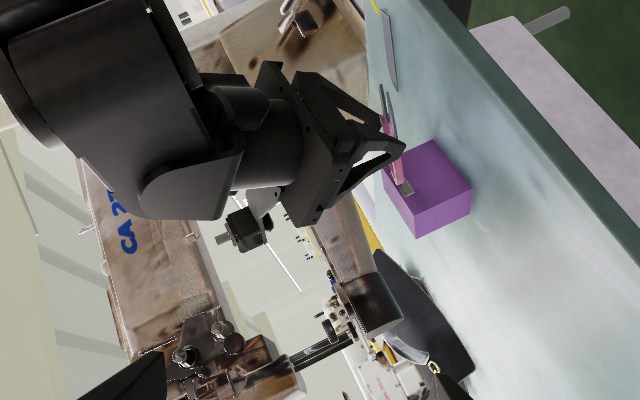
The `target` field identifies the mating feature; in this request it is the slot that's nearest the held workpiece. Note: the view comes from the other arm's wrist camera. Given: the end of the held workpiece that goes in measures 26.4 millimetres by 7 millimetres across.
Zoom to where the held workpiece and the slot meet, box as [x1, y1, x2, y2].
[350, 120, 490, 260]
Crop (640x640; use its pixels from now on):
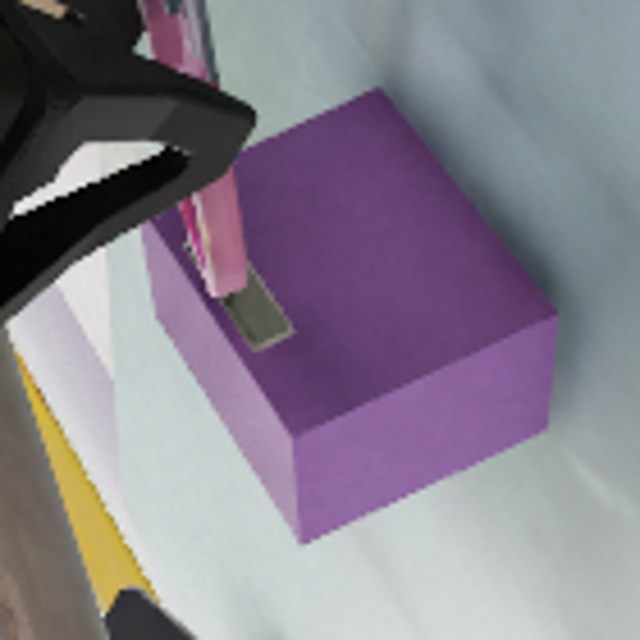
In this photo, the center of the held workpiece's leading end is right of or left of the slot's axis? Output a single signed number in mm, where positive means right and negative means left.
-3.3
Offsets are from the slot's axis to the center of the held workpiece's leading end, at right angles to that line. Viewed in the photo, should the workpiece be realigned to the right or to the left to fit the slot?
Right
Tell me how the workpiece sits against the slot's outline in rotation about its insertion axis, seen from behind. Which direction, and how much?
Clockwise, 10 degrees
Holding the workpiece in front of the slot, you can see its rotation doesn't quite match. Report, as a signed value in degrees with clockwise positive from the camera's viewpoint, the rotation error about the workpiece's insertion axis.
+10 degrees
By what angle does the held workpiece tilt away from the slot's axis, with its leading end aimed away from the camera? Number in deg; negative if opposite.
-1
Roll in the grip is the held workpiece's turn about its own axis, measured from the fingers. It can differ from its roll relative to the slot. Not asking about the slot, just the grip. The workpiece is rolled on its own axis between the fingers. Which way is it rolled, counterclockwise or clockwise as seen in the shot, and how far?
Clockwise, 15°
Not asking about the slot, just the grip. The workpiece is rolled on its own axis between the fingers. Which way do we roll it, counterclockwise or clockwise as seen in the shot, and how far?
Counterclockwise, 15°
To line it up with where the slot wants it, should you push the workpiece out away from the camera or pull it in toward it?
Push out
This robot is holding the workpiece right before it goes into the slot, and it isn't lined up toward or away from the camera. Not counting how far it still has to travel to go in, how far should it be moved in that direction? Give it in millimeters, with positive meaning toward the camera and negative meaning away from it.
-1.7 mm
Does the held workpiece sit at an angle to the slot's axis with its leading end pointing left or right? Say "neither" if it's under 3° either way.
neither
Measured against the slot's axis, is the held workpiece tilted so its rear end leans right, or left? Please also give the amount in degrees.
left, 2°
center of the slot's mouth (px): x=238, y=287
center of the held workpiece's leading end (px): x=217, y=264
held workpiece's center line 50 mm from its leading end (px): x=187, y=93
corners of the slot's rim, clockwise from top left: x=186, y=246, x=224, y=229, x=291, y=328, x=252, y=347
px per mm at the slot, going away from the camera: 4.2
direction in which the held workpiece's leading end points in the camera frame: [0.23, 0.56, 0.80]
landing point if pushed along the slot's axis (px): x=221, y=296
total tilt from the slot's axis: 2°
